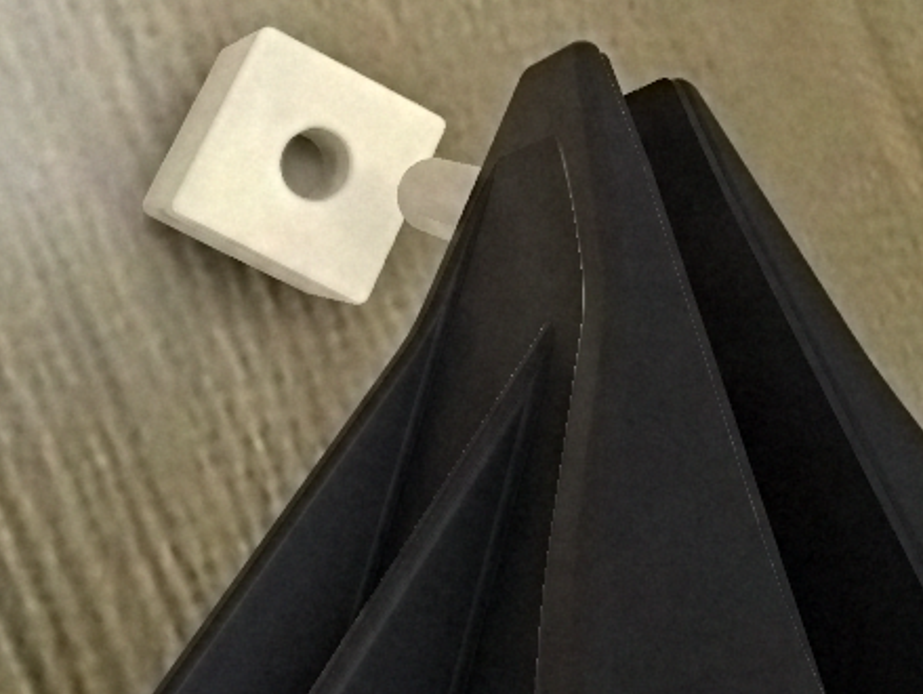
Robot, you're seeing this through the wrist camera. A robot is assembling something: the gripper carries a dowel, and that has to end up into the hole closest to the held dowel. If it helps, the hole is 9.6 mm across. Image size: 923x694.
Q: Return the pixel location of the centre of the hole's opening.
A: (317, 164)

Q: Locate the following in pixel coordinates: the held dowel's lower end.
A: (431, 194)

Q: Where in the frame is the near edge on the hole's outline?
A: (280, 166)

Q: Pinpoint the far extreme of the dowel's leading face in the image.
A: (466, 192)

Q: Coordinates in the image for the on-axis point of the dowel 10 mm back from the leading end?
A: (458, 202)

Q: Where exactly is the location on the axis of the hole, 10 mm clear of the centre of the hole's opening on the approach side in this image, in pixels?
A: (337, 161)

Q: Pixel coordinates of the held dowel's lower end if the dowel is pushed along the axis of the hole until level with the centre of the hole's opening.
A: (363, 195)

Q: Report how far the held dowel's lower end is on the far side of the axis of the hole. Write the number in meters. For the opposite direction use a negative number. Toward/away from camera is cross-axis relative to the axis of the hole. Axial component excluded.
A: 0.0064

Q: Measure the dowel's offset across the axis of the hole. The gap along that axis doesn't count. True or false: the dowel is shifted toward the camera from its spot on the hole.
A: False
